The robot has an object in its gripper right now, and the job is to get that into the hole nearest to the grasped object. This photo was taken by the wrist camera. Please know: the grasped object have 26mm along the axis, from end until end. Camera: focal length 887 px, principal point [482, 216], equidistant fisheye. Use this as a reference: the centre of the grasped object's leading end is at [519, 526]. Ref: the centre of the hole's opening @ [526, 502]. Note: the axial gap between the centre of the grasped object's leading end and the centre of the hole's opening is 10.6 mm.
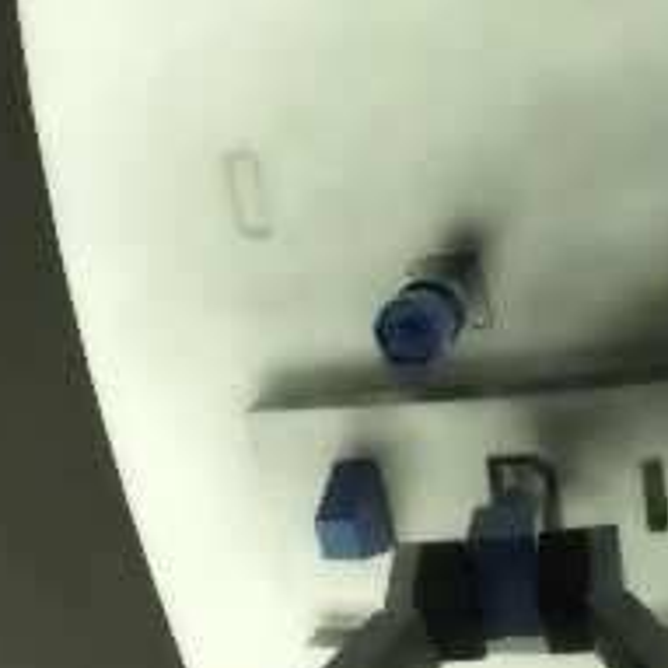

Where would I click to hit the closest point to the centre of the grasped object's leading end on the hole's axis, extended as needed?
[516, 526]
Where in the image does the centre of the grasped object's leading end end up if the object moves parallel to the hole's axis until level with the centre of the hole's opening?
[529, 501]
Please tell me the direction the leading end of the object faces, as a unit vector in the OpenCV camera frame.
[0.12, -0.13, 0.99]
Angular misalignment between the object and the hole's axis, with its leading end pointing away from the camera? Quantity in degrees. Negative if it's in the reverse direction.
5
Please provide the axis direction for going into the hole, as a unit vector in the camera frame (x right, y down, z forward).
[0.23, -0.18, 0.96]
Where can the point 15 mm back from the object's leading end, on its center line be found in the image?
[513, 562]
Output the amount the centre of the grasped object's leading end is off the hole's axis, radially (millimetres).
1
